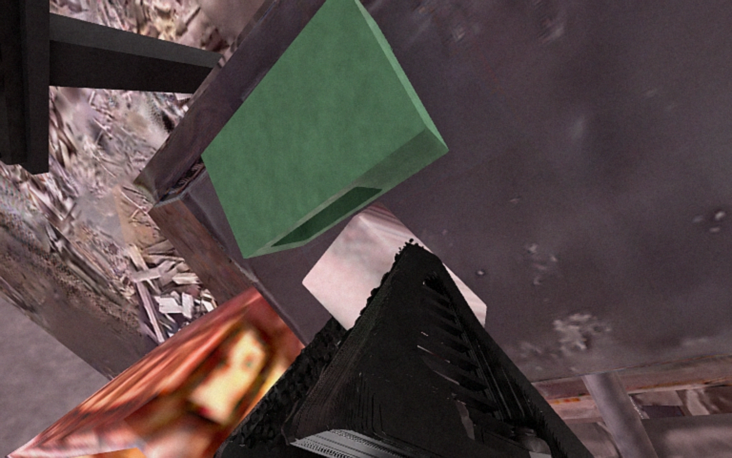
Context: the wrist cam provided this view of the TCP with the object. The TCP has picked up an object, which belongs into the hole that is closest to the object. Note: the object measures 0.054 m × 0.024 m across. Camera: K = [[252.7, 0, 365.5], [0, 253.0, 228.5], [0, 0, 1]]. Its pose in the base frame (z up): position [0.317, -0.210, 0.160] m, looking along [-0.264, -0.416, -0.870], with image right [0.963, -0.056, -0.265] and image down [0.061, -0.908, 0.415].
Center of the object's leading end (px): (337, 243)
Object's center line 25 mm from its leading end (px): (373, 279)
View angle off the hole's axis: 76 deg
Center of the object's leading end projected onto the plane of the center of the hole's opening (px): (325, 218)

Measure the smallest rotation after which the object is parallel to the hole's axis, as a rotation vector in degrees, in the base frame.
[-6, -11, -14]

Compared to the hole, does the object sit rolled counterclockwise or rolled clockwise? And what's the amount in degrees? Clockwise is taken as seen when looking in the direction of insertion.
Counterclockwise, 11 deg

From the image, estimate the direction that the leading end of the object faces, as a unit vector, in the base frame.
[-0.74, 0.64, -0.18]

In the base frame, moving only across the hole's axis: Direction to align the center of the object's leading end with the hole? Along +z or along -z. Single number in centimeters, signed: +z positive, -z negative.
-0.06

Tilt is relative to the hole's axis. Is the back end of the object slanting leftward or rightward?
It slants rightward.

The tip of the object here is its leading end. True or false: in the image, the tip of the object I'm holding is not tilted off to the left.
False

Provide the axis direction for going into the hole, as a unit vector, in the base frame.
[-0.52, 0.77, -0.37]

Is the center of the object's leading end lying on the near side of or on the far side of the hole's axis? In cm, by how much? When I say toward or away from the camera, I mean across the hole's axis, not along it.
Near side, 0.07 cm
